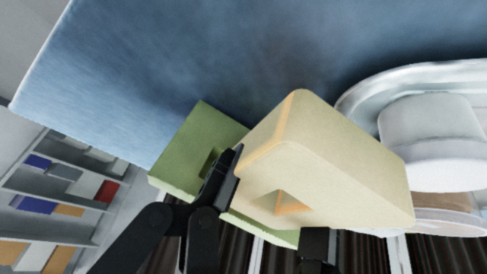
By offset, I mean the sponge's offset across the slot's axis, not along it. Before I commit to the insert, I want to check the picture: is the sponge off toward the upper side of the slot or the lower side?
It's off toward the lower side in the picture.
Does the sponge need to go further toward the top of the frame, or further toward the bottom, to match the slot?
Further toward the top
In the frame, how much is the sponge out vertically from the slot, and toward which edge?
14 mm, toward the bottom edge
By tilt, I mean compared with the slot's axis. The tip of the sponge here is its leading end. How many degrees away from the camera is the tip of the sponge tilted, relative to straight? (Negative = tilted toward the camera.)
-4°
